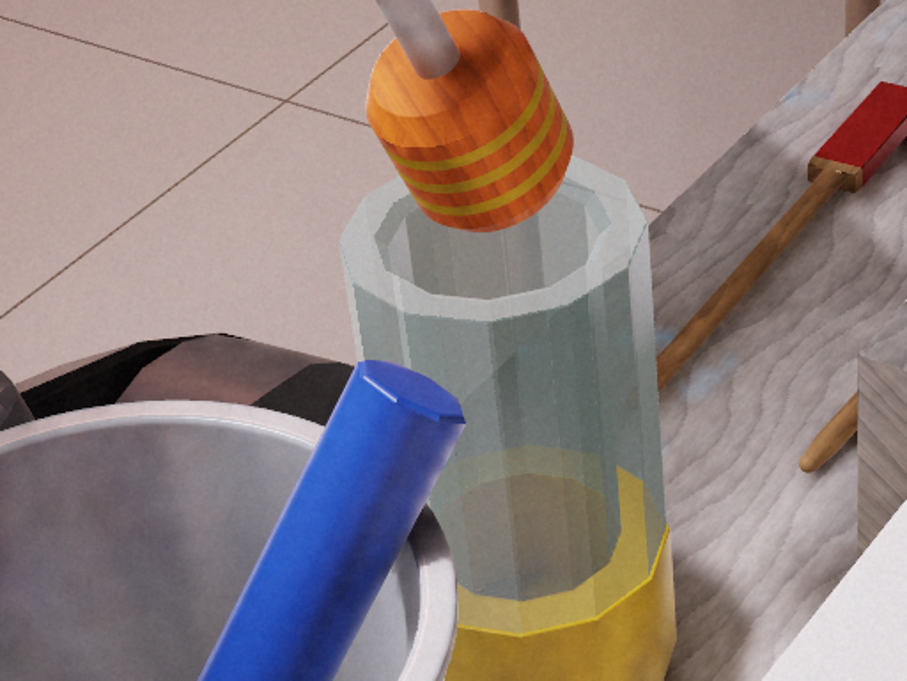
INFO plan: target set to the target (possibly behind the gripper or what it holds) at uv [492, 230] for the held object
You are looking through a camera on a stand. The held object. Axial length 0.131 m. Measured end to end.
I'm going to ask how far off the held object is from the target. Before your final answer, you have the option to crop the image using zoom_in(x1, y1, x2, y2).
zoom_in(250, 0, 750, 500)
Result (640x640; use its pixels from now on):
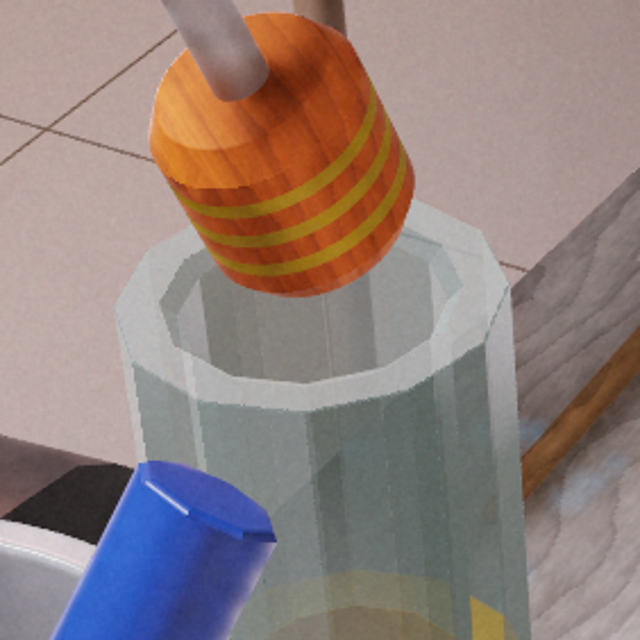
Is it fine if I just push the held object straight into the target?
Not yet. Swing the held object's top 17° to the right and 12° further from the camera, pivoting on its lower end. Shift the held object 2.3 mm to the left and 3.9 mm nearer to the camera. Then slide it straight in.
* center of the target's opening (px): [310, 294]
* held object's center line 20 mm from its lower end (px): [260, 115]
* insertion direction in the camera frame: [0.10, 0.80, 0.59]
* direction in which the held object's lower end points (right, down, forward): [0.37, 0.60, 0.70]
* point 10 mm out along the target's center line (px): [302, 223]
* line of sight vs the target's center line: 56°
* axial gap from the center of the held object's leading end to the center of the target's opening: 6.4 mm
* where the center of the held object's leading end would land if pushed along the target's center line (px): [327, 274]
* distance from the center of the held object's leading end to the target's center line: 4.5 mm
